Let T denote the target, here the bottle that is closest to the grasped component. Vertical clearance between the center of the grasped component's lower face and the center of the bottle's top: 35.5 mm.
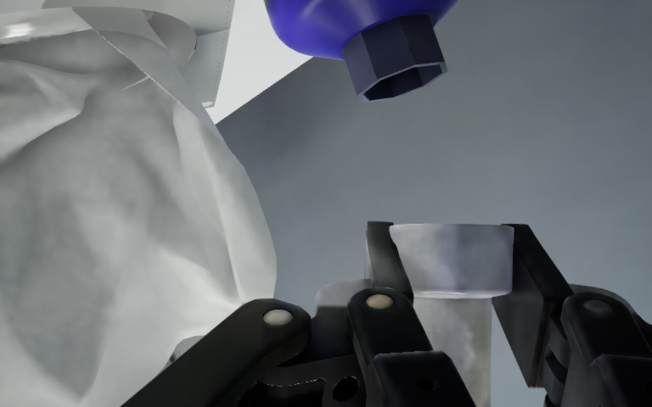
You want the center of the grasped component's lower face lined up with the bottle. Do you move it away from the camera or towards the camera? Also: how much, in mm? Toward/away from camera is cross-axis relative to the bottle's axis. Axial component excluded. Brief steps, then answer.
Leading end at (450, 226), bottle at (403, 83)
Gap along the axis ≈ 35.5 mm
Pushed straight on, it lands at (402, 86)
Its miss has a component of 2.9 px away from the camera
Scale that way ≈ 1.09 px/mm
Offset = 2.9 / 1.09 = 2.7 mm
Final answer: 2.7 mm towards

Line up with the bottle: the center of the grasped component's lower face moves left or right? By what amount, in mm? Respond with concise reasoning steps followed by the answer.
Leading end at (450, 226), bottle at (403, 83)
Gap along the axis ≈ 35.5 mm
Pushed straight on, it lands at (402, 86)
Its miss has a component of 1.7 px left
Scale that way ≈ 4.25 px/mm
Offset = 1.7 / 4.25 = 0.4 mm
Final answer: 0.4 mm right

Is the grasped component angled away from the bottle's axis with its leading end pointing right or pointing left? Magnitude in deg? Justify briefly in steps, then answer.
Leading end at (450, 226)
20 mm back along its center line: (450, 313)
If it were straight, that would be at (479, 309)
The difference has a component of 28.3 px left
At about 4.38 px/mm, that's 28.3 / 4.38 = 6.5 mm
Its back end leans asin(6.5 / 20) = 19° that way, so its leading end points right
Final answer: 19° right
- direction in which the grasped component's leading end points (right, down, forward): [0.02, -1.00, 0.08]
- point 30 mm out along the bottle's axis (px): (444, 202)
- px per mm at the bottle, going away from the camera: 1.1
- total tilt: 19°
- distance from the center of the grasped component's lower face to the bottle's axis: 2.7 mm
